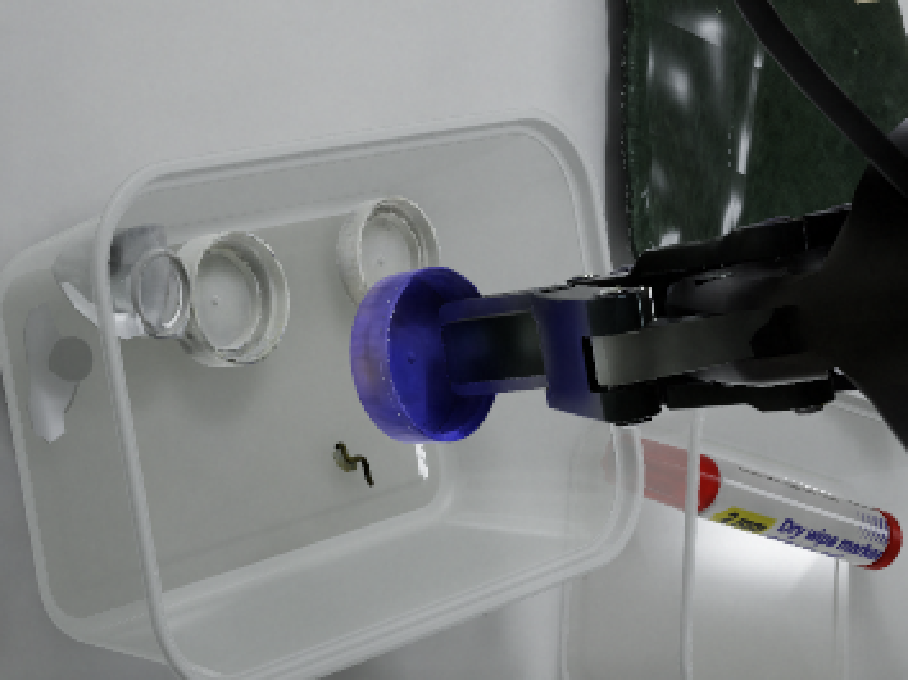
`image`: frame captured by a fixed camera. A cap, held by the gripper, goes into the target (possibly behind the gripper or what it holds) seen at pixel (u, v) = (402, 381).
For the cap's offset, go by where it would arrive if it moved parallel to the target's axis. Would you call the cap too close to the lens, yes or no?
Yes
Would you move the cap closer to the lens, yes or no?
No
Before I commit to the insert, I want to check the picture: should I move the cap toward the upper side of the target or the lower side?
Move it toward the lower side in the picture.
